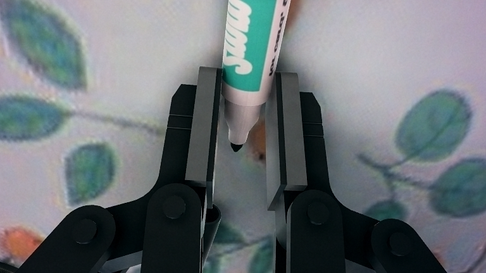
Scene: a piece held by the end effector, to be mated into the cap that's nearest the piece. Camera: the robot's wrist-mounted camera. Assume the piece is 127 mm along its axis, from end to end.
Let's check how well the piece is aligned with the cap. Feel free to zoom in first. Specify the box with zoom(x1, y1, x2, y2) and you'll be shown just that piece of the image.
zoom(140, 60, 330, 250)
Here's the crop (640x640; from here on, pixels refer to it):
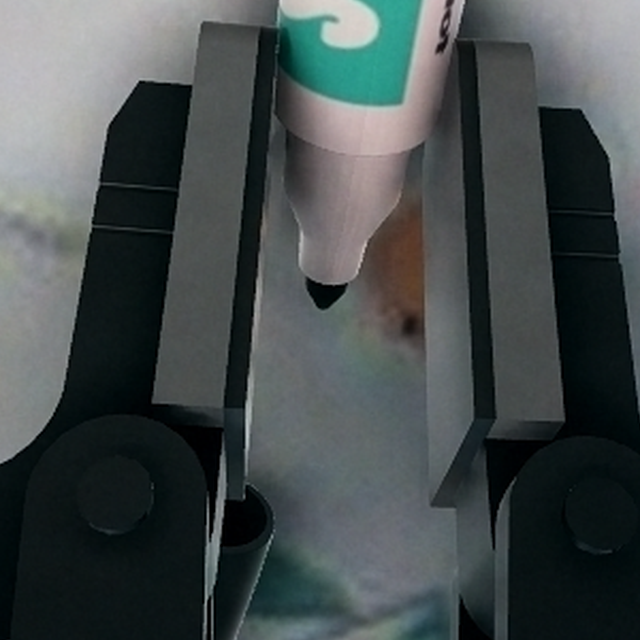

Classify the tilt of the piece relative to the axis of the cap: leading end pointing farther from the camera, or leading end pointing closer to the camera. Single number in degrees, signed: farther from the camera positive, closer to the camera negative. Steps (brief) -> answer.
If it were straight, the piece would be seen about 61° from end-on
It's seen about 46° from end-on
Its back end leans 61 - 46 = 15° closer to the camera, so its leading end points farther from the camera
Final answer: 15

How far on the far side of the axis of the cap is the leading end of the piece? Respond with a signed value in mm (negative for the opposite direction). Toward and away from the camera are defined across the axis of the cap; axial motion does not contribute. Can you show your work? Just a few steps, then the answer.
Leading end at (322, 304), cap at (216, 510)
Gap along the axis ≈ 33.5 mm
Pushed straight in, it lands at (249, 532)
Its miss has a component of 11.8 px closer to the camera
Scale that way ≈ 5.33 px/mm
Offset = 11.8 / 5.33 = 2.2 mm
Final answer: -2.2

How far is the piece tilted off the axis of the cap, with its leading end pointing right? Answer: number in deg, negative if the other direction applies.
7
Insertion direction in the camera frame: [-0.28, 0.85, 0.44]
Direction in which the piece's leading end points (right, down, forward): [-0.13, 0.74, 0.66]
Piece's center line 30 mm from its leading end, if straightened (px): (405, 51)
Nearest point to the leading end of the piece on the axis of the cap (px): (285, 283)
